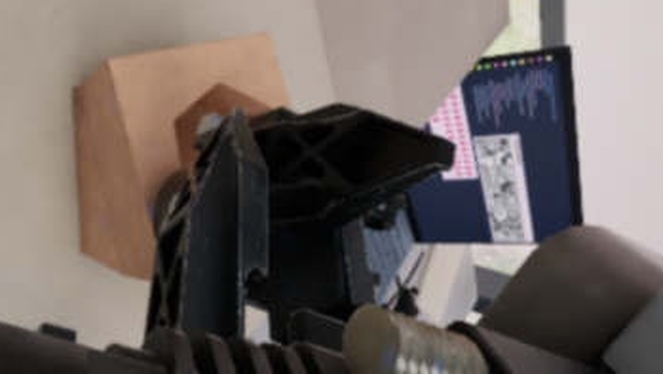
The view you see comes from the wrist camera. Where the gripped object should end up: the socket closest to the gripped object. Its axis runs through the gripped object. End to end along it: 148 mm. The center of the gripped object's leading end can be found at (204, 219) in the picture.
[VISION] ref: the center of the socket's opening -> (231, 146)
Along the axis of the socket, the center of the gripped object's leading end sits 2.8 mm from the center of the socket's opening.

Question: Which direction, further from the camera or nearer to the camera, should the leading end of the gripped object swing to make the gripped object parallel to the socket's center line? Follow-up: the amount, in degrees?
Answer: 0.1° further
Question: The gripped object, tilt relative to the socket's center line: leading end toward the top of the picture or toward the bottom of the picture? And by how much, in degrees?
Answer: 0.8° down
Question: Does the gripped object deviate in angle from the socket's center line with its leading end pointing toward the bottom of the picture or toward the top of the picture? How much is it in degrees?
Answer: 0.8° down
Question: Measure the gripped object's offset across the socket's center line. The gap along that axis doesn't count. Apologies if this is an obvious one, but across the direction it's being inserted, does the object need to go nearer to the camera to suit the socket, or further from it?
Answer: further
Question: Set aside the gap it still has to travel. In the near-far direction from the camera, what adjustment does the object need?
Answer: Move it farther from the camera.
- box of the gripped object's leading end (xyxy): [151, 162, 252, 277]
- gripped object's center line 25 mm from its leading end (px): (232, 216)
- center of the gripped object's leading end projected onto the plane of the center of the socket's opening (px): (201, 219)
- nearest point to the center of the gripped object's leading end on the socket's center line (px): (234, 145)
